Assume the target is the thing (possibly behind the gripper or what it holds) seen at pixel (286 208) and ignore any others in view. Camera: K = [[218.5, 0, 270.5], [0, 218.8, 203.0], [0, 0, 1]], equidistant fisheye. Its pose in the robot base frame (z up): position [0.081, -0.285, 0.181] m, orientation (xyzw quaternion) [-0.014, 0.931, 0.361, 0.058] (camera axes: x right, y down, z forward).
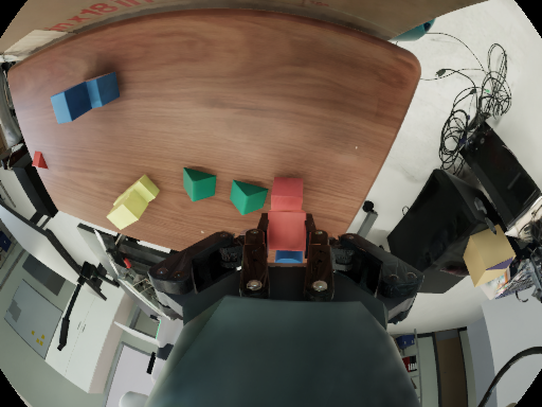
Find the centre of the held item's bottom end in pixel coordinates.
(286, 226)
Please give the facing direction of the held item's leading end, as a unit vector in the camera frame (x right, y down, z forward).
[0.06, -0.03, 1.00]
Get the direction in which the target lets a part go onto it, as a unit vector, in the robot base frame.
[0.00, 0.00, -1.00]
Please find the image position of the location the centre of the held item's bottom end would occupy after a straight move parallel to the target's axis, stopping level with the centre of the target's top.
(288, 208)
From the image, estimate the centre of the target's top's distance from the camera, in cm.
20.8 cm
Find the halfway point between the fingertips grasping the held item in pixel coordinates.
(286, 224)
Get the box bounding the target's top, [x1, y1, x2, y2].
[270, 195, 302, 220]
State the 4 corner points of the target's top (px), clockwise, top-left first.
(270, 195), (302, 197), (300, 220), (271, 218)
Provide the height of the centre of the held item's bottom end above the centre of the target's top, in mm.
23 mm
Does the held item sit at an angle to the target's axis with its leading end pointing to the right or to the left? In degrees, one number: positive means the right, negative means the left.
-1
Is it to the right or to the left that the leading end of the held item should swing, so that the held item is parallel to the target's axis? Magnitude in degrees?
Right, 1°
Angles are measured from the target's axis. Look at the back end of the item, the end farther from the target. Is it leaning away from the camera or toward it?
Toward it
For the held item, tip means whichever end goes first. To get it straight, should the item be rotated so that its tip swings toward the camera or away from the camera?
Toward the camera
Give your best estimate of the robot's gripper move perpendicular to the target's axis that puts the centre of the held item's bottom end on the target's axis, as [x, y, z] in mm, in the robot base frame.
[1.9, 0.3, 0.0]
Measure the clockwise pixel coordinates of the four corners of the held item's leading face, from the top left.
(270, 209), (303, 210), (302, 243), (269, 242)
